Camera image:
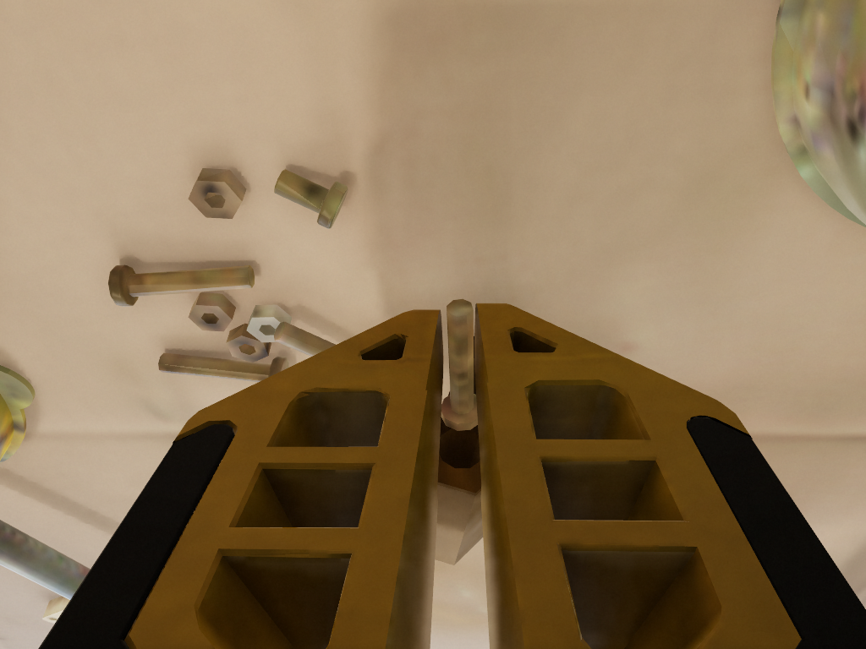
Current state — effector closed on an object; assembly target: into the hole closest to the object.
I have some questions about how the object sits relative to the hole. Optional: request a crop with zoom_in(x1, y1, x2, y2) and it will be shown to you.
zoom_in(330, 220, 590, 480)
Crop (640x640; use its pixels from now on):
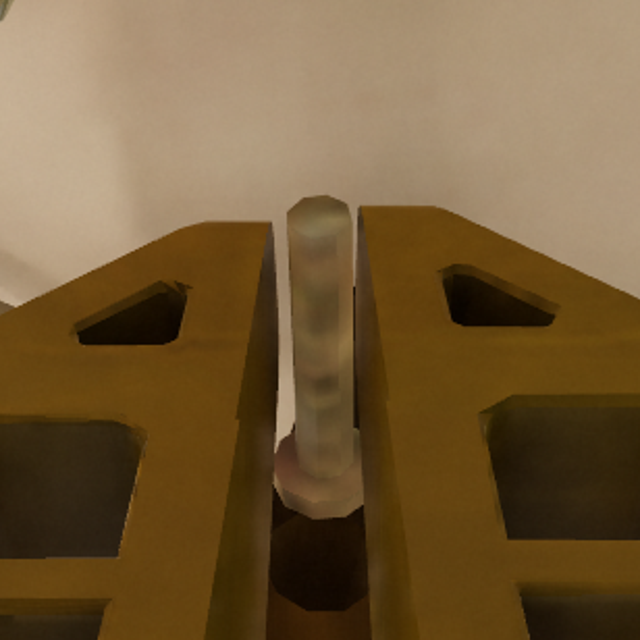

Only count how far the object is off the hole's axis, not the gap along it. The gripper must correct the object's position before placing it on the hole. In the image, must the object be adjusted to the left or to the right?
To the right

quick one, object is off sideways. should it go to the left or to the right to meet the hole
to the right

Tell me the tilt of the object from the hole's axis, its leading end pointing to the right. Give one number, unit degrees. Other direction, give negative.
9

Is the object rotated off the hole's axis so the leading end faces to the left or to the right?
Right

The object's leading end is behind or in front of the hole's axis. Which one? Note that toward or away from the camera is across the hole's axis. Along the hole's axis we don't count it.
Behind

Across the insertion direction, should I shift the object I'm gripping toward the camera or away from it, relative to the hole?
I should shift it toward the camera.

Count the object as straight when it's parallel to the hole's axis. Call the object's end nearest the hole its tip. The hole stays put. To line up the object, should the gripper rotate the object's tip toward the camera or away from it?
Rotate the tip 4° away from the camera.

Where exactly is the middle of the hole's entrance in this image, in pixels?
(321, 560)

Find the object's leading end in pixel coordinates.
(325, 480)

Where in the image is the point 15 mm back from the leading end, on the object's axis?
(322, 317)

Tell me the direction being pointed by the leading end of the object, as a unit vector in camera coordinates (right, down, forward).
[0.04, 0.74, 0.67]

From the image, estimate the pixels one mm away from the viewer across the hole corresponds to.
13.2

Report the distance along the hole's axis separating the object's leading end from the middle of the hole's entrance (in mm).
2.8

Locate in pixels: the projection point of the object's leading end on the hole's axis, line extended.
(327, 538)

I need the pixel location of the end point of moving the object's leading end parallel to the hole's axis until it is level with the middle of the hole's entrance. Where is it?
(320, 503)
